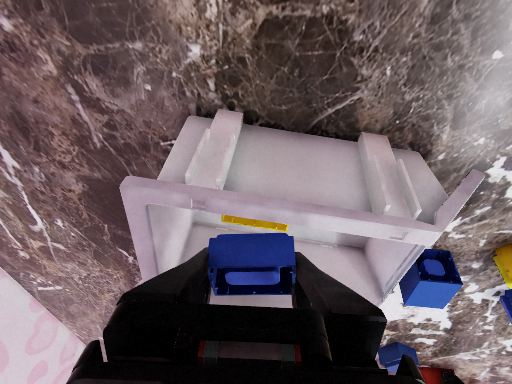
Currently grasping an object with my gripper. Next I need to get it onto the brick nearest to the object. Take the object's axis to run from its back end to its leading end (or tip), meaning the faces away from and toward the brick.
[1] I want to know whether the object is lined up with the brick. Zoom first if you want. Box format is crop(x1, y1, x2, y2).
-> crop(190, 160, 330, 300)
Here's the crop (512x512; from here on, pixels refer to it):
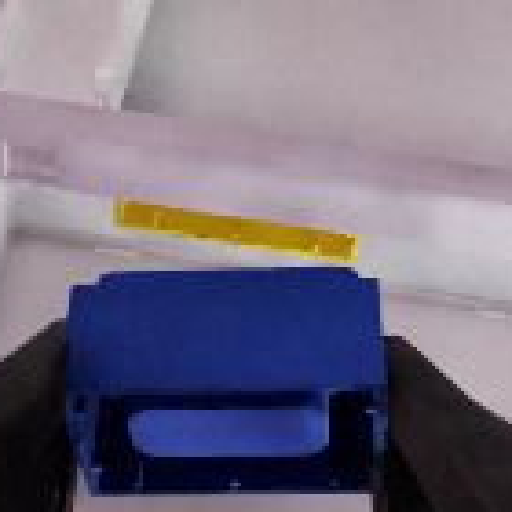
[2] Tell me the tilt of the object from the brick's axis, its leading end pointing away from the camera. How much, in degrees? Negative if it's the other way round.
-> -1
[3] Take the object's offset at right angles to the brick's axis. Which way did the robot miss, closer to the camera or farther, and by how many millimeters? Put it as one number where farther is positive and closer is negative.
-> -2 mm
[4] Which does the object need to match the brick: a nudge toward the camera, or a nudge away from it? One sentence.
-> It needs a nudge away from the camera.
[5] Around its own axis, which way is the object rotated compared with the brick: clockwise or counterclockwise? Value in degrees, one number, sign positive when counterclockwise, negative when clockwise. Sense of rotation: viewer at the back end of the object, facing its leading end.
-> +10
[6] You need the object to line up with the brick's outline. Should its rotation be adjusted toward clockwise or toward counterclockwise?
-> It should be adjusted toward clockwise.
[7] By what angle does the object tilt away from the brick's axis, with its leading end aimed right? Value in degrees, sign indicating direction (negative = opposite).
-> -5
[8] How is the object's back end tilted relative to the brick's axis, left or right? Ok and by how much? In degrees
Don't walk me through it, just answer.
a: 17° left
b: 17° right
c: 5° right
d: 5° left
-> c
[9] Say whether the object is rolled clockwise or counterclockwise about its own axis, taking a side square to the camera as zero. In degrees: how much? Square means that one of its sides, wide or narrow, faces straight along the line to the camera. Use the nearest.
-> counterclockwise, 6°
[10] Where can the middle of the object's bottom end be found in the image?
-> [232, 316]
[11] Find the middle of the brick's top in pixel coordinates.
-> [242, 191]
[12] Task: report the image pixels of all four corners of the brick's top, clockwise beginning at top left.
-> [118, 109], [387, 151], [355, 265], [112, 227]
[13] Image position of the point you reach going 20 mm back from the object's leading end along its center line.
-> [228, 423]
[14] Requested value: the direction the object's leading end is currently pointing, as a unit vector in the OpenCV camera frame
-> [0.03, -0.70, 0.71]
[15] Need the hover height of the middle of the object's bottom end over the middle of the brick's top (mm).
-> 30 mm
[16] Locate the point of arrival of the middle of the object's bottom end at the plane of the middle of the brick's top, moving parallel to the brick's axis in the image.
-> [252, 186]
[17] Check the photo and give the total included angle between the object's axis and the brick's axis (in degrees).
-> 5°
